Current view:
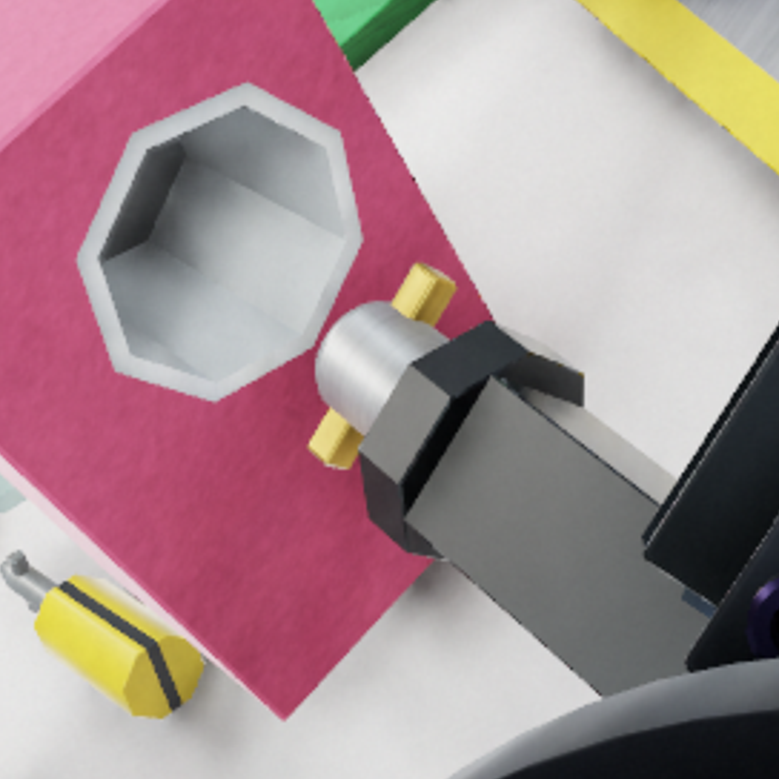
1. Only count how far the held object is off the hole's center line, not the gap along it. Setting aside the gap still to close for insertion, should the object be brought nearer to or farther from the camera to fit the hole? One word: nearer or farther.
nearer
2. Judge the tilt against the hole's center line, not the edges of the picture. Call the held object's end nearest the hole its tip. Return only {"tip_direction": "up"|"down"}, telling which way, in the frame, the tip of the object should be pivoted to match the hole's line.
{"tip_direction": "down"}
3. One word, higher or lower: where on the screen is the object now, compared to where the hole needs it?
lower
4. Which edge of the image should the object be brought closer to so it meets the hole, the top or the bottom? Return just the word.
top
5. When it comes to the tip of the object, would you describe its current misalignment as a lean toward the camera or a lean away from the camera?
Toward
